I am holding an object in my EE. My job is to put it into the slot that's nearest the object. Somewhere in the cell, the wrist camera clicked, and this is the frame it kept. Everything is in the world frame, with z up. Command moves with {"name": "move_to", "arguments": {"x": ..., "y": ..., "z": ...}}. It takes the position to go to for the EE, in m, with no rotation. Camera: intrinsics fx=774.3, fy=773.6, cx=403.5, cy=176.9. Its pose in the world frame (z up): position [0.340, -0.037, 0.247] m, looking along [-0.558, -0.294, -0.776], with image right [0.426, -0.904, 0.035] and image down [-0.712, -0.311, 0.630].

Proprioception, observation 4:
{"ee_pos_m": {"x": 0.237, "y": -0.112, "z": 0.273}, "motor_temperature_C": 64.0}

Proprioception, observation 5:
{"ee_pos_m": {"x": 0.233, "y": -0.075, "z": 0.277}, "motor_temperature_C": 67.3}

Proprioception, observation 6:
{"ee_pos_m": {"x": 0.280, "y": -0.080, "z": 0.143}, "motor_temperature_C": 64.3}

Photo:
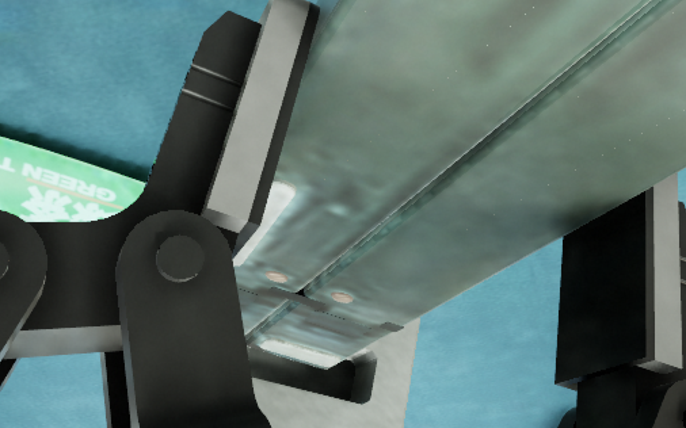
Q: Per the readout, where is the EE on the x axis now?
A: 0.280

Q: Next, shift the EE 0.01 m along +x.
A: {"name": "move_to", "arguments": {"x": 0.290, "y": -0.080, "z": 0.143}}

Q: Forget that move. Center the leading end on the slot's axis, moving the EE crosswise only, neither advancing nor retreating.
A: {"name": "move_to", "arguments": {"x": 0.278, "y": -0.097, "z": 0.147}}

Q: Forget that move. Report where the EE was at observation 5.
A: {"x": 0.233, "y": -0.075, "z": 0.277}
